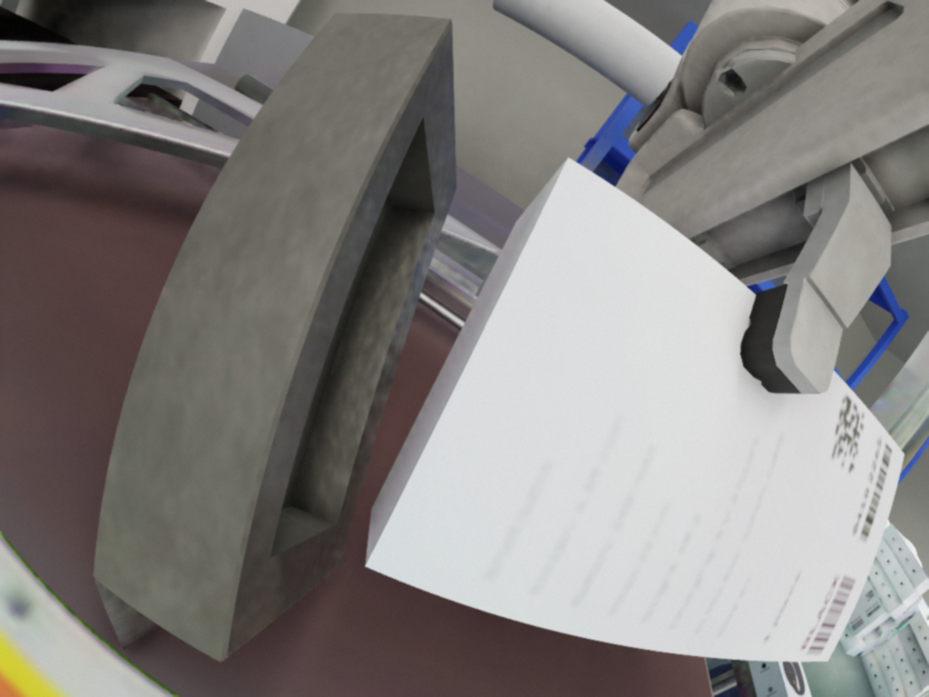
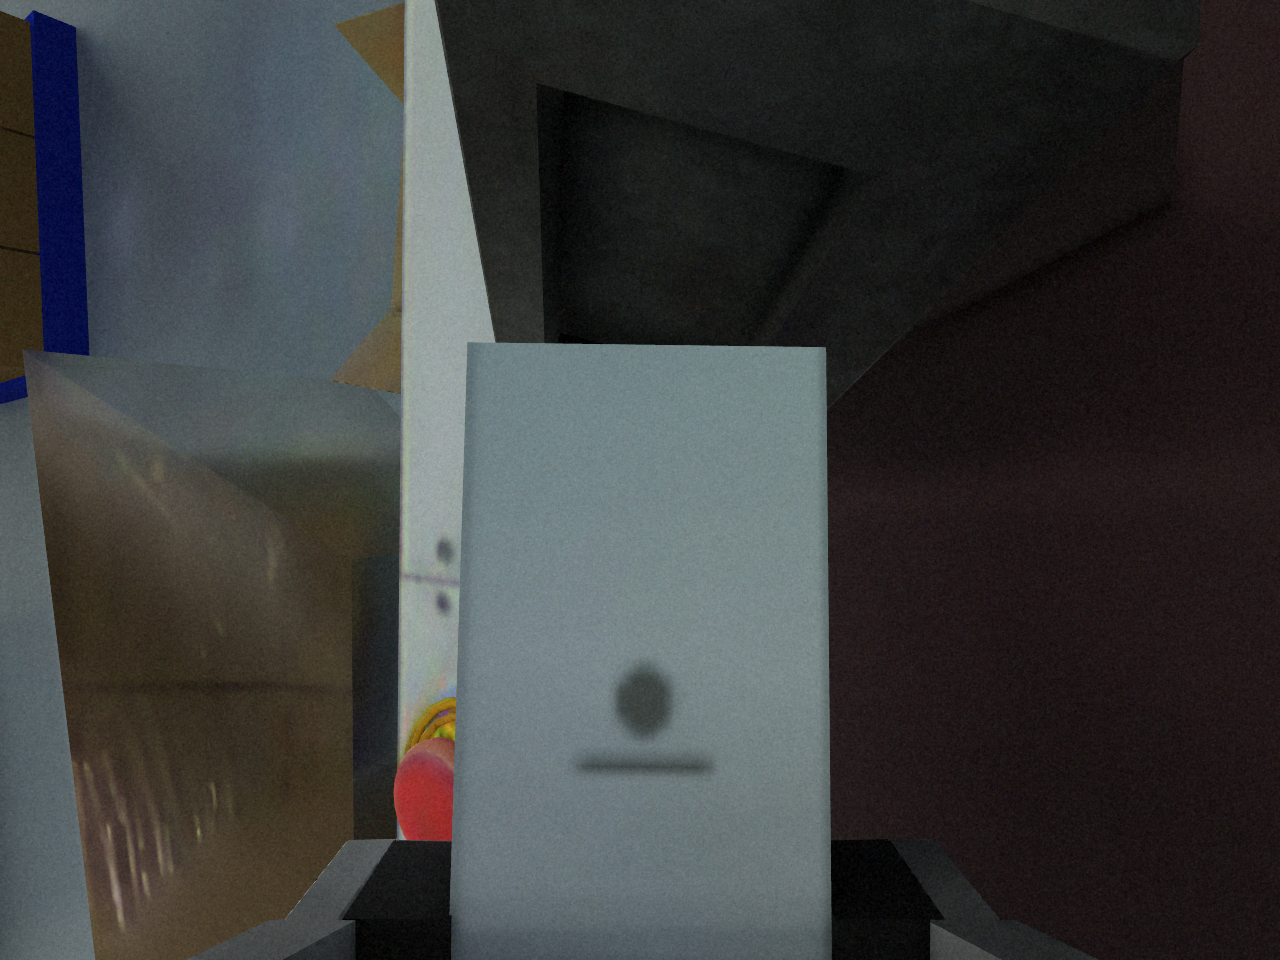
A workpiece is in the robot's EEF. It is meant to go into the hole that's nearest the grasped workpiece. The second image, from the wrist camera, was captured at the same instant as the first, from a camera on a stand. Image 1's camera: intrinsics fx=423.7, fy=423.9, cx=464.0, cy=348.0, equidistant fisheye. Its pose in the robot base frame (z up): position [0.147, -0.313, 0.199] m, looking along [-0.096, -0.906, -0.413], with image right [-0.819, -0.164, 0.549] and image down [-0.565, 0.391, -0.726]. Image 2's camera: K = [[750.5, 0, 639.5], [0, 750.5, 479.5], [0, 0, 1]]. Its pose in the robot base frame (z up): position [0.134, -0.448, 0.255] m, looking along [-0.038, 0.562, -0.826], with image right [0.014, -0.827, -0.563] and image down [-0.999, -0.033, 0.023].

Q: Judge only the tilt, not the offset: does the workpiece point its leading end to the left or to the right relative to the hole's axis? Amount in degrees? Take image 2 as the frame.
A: Left, 13°
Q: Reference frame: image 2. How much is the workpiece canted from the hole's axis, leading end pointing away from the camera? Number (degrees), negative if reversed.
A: -11
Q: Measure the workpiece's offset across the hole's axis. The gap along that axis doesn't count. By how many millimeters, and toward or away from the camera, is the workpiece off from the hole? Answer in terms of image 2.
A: 2.1 mm toward the camera.
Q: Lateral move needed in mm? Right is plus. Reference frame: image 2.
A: -1.4 mm
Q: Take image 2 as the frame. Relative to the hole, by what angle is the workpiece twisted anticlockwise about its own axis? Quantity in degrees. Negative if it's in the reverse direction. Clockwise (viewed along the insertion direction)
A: 5
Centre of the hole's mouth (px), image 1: (368, 337)
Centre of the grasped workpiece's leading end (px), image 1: (458, 352)
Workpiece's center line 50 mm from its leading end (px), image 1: (653, 453)
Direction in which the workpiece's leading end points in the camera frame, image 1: [-0.88, -0.46, -0.12]
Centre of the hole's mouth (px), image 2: (657, 314)
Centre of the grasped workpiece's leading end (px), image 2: (642, 415)
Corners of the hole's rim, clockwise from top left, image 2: (536, 82), (878, 176), (716, 427), (545, 384)
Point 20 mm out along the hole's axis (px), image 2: (628, 433)
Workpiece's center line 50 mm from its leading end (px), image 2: (638, 767)
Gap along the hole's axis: 17.6 mm
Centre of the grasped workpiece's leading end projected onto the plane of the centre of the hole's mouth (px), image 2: (667, 310)
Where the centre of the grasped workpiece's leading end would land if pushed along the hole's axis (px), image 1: (373, 329)
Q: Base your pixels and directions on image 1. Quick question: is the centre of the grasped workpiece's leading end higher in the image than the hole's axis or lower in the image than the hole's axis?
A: Higher
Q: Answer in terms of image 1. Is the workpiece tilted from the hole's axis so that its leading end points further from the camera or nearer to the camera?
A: Nearer
